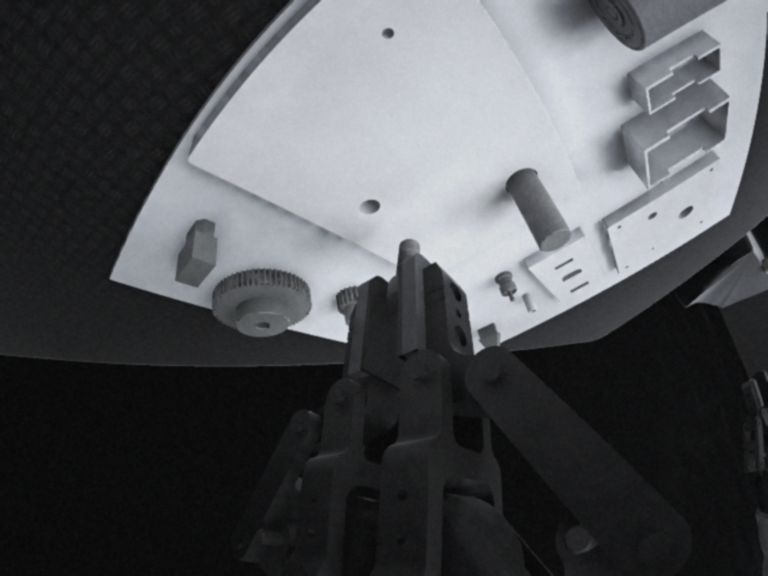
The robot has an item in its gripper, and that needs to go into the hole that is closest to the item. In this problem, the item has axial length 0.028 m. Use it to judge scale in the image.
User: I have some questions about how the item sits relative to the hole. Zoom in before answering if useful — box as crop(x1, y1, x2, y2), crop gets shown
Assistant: crop(350, 170, 470, 290)
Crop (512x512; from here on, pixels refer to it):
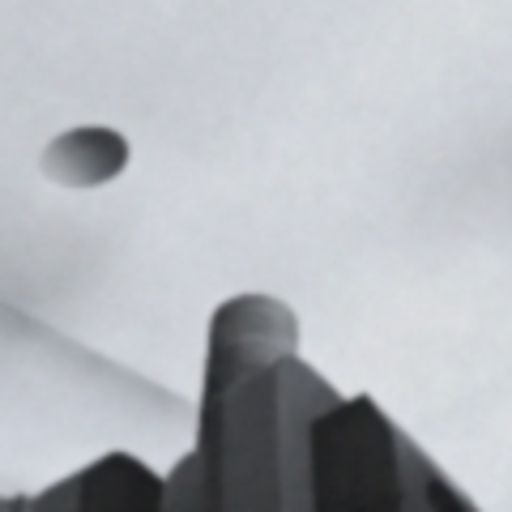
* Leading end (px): (254, 325)
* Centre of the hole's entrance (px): (83, 159)
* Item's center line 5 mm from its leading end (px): (251, 364)
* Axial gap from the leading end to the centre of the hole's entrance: 25.3 mm
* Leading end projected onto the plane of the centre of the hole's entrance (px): (192, 127)
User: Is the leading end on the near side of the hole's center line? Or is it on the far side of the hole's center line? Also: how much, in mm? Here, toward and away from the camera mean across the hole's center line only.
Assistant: Near side, 0.3 mm
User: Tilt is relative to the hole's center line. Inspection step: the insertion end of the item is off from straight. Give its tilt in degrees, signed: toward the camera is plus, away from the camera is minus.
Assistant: -14°
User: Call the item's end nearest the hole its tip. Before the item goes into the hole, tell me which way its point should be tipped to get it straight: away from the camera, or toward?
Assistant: Toward
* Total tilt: 21 degrees
